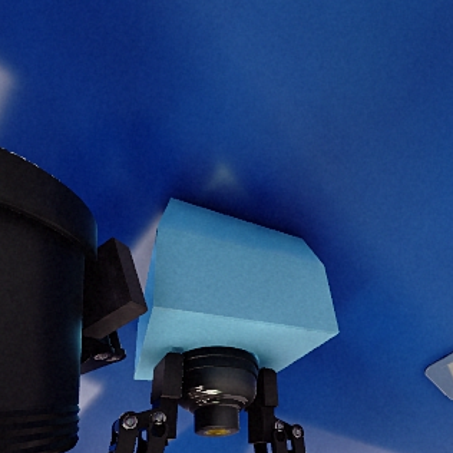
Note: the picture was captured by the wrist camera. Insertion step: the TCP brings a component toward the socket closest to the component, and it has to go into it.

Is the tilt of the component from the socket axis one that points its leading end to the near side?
no
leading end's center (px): (214, 365)
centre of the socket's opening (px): (214, 364)
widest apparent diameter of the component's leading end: 88 px
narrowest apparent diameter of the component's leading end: 37 px
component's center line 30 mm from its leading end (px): (217, 429)
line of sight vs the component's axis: 65°
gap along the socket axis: 1.7 mm
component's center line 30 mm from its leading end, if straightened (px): (217, 430)
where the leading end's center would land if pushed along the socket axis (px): (214, 362)
